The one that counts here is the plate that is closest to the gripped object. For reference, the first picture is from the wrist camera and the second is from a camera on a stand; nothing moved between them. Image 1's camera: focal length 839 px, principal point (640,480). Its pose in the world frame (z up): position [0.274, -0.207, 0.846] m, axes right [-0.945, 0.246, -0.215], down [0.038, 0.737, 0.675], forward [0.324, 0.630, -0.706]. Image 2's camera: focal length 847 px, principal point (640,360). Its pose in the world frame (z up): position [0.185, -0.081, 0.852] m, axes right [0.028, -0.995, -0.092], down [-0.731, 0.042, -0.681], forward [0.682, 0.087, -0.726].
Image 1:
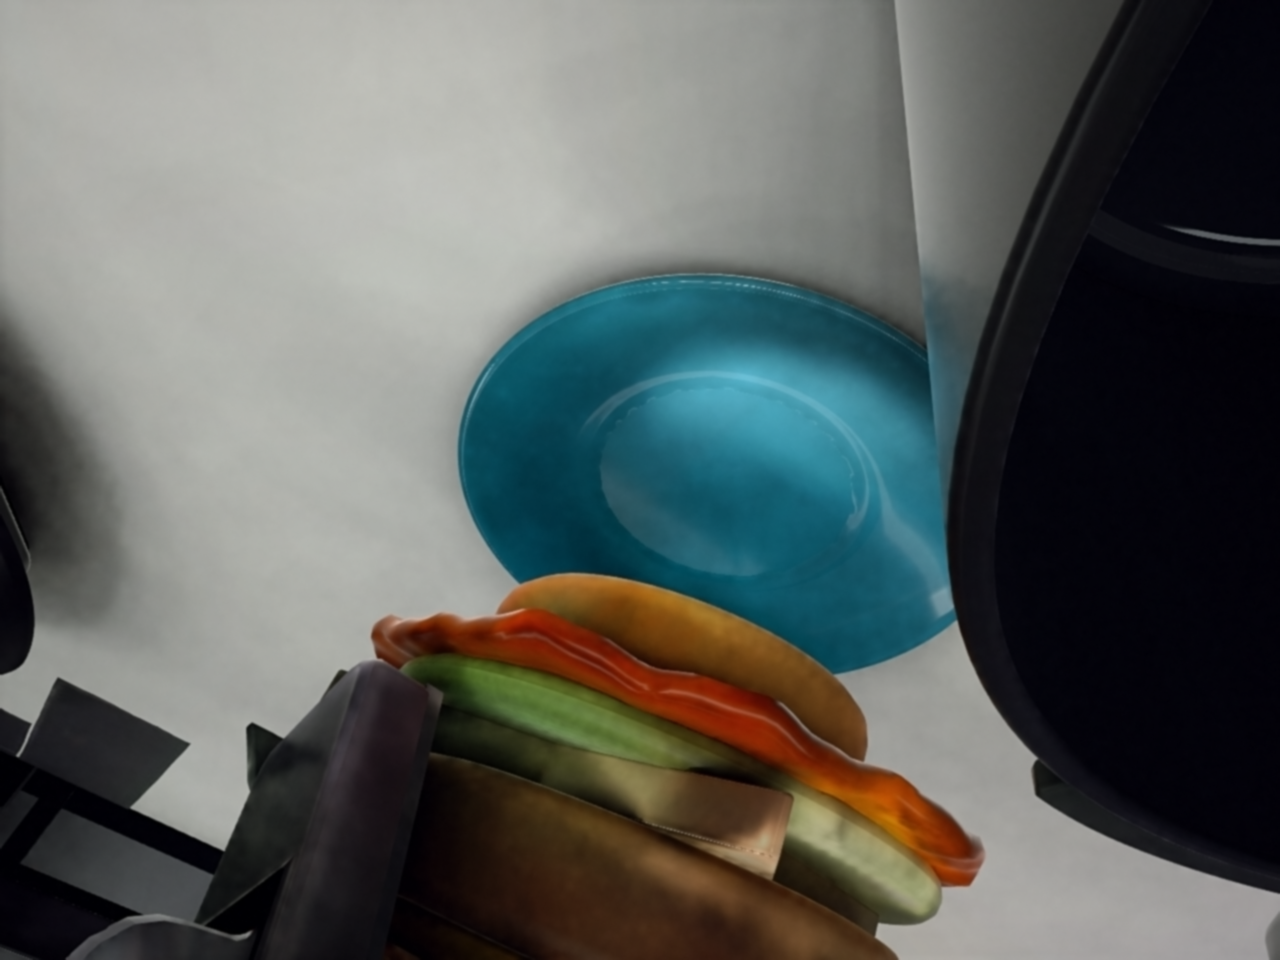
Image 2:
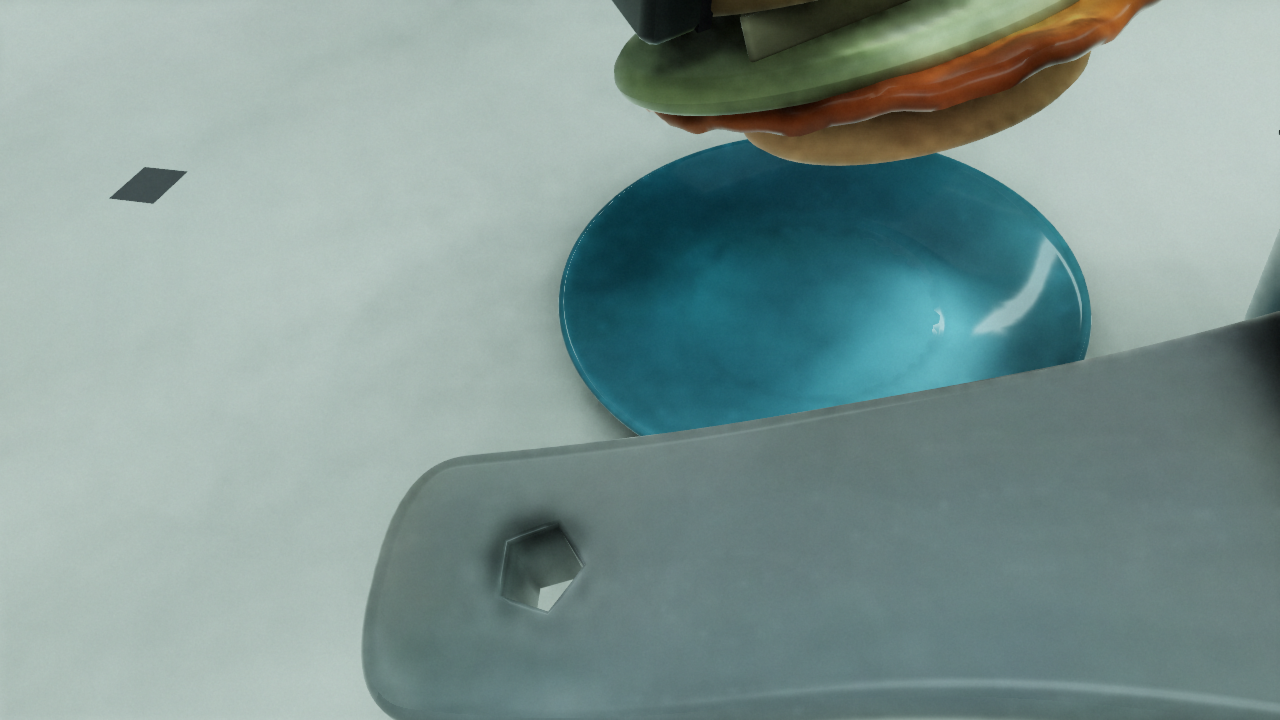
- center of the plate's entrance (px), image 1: (717,524)
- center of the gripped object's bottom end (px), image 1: (683,660)
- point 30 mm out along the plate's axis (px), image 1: (689,659)
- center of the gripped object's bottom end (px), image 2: (907,97)
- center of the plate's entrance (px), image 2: (808,275)
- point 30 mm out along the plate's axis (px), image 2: (817,141)
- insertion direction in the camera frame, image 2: [0.09, 0.68, 0.73]
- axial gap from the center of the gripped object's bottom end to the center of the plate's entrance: 39 mm
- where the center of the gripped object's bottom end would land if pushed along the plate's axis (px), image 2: (878,284)
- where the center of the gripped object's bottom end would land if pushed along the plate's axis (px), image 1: (724,471)

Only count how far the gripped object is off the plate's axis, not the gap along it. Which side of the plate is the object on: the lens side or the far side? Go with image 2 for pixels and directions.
the lens side

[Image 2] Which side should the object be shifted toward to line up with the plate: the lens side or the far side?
the far side

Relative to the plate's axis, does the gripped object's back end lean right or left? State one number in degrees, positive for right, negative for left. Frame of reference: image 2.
-14

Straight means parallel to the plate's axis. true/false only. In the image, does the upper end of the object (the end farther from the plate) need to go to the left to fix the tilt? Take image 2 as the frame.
false

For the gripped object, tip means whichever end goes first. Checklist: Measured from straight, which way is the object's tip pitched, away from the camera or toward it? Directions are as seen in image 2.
The tip is pitched 9° toward the camera.
